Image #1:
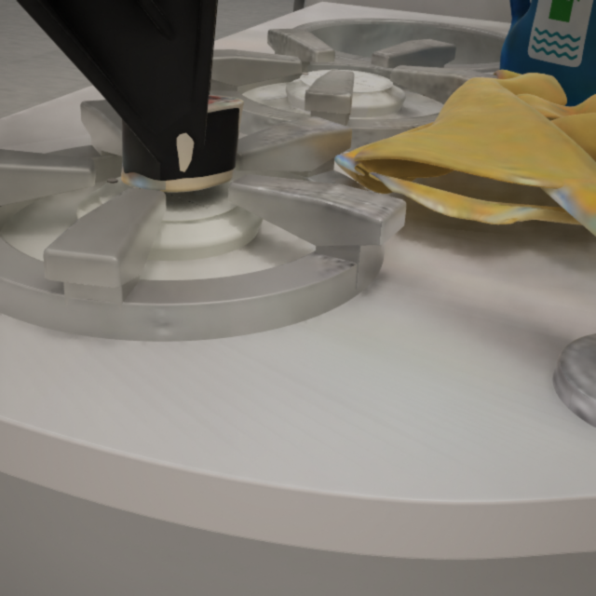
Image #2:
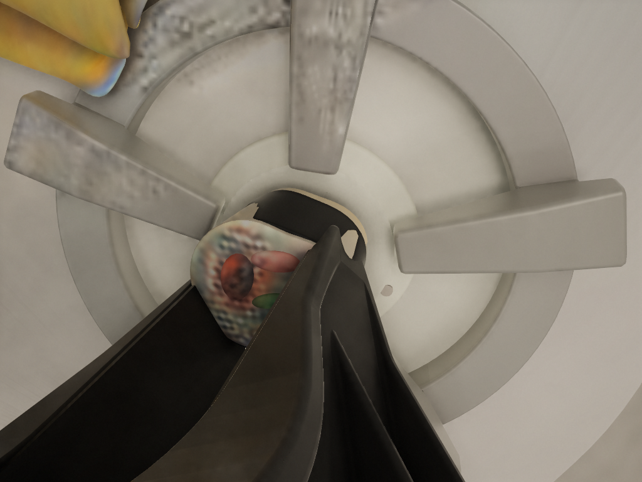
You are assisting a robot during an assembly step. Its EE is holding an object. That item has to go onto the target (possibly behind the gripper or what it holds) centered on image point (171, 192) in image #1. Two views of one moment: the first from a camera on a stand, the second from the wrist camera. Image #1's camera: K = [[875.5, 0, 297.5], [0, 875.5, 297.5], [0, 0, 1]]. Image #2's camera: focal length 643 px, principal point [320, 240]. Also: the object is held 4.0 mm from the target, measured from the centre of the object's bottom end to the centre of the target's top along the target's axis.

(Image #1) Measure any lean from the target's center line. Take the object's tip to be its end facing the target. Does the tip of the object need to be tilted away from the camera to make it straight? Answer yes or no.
yes
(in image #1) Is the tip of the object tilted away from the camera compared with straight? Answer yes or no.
no
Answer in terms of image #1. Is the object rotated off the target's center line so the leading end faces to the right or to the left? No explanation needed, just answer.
right
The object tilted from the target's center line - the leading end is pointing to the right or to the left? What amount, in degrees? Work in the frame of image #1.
right, 3°
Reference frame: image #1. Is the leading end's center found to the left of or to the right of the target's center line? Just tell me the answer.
right
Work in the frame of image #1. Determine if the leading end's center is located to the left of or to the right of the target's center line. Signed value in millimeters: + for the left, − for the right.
-1.8
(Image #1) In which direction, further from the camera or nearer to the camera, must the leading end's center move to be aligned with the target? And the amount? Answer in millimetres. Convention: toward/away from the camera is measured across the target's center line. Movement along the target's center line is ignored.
further, 1.1 mm
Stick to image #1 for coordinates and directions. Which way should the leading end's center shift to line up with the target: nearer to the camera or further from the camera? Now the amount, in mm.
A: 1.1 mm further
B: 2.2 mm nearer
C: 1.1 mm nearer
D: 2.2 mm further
A
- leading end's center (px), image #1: [177, 181]
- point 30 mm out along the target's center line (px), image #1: [170, 92]
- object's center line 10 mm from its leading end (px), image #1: [175, 147]
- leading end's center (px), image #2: [303, 248]
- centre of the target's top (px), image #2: [305, 249]
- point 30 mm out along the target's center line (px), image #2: [284, 312]
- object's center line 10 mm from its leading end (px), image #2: [293, 271]
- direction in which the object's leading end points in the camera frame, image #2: [0.20, -0.49, 0.85]
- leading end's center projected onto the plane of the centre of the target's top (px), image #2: [305, 241]
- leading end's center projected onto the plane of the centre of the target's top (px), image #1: [177, 194]
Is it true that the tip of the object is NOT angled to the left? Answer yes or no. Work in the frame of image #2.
yes
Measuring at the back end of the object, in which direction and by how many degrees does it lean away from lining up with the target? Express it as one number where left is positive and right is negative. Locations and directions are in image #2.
+3°
